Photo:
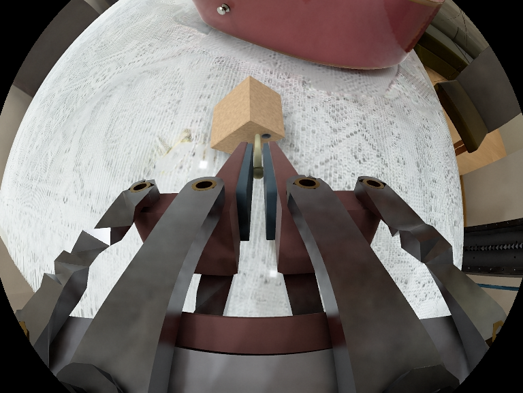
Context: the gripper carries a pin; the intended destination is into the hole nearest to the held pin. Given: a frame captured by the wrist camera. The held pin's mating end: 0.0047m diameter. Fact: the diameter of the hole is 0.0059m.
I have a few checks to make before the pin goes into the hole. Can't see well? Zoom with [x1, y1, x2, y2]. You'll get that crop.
[210, 100, 310, 200]
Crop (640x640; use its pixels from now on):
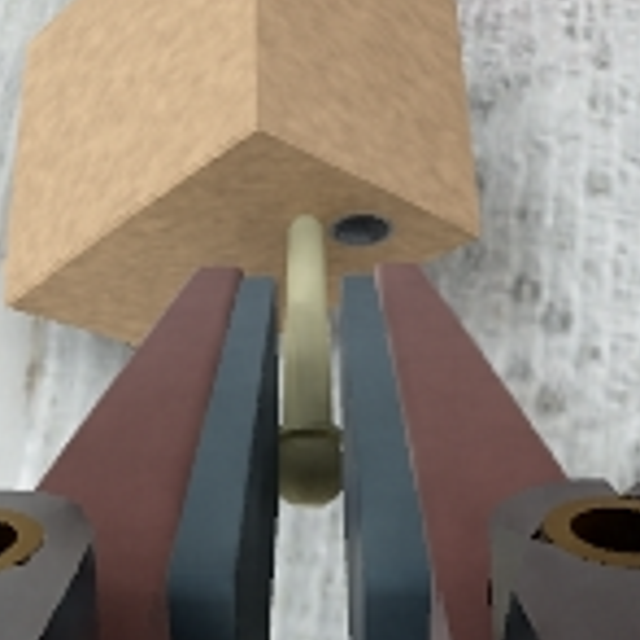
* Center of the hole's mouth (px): (361, 230)
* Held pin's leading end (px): (306, 221)
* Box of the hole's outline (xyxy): [332, 216, 389, 244]
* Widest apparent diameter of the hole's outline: 57 px
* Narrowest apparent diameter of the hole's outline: 28 px
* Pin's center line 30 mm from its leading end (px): (308, 504)
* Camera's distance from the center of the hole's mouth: 12.6 cm
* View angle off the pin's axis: 58.8°
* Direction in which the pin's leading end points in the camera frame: [-0.02, -0.98, 0.22]
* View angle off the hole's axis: 60.3°

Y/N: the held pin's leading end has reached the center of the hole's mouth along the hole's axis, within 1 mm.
Yes
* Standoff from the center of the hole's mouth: 0 mm
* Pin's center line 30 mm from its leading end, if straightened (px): (315, 506)
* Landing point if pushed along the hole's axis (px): (306, 219)

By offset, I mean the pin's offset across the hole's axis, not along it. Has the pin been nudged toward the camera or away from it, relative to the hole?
Toward it
